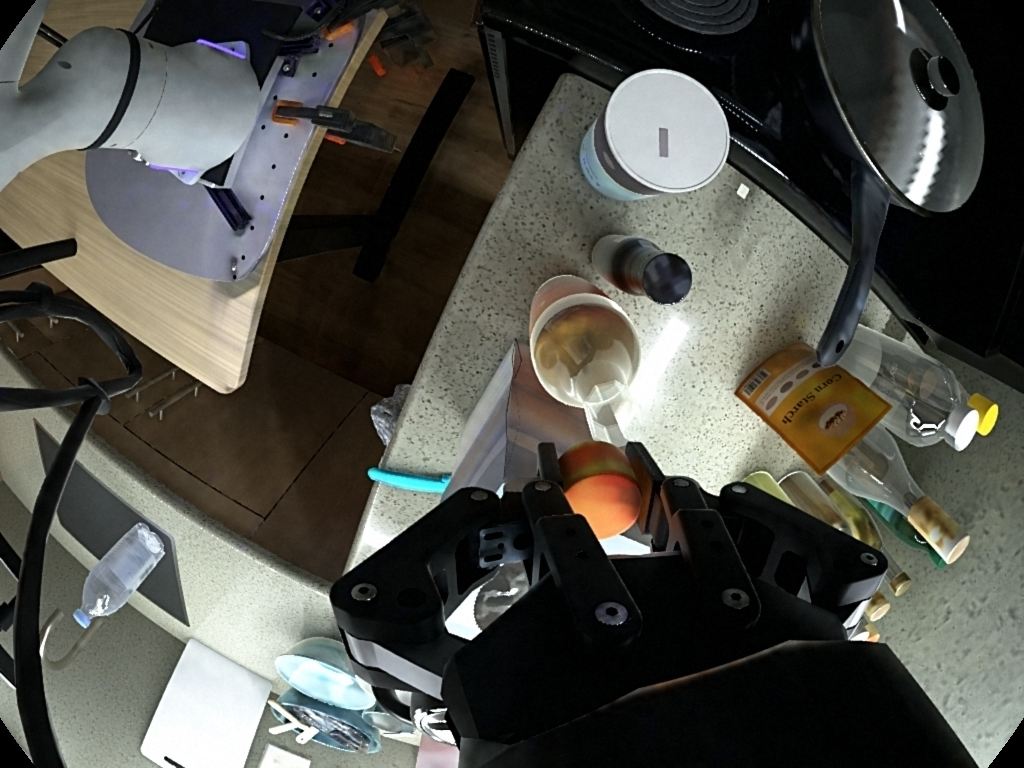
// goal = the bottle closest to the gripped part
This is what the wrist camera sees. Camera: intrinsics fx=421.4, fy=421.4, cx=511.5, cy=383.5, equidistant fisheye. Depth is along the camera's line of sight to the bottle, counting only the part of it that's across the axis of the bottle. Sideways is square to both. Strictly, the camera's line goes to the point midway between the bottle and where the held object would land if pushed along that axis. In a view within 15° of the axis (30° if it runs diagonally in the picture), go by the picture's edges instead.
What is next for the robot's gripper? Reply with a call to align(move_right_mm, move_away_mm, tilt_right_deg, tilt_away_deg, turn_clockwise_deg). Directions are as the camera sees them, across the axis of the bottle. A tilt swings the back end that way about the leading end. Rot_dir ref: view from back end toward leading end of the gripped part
align(16.7, -4.5, 0, -1, 0)

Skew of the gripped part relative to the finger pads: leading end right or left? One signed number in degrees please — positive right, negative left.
-0.1

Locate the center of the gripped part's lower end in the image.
(591, 473)

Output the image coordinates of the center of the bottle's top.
(617, 423)

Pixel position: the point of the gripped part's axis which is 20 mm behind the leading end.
(599, 504)

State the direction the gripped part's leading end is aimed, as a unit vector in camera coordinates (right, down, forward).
[0.02, -0.38, 0.92]

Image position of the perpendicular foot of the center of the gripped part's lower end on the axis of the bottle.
(629, 450)

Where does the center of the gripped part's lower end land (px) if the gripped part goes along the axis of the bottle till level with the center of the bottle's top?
(584, 444)

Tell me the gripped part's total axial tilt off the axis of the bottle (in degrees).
1.2 degrees
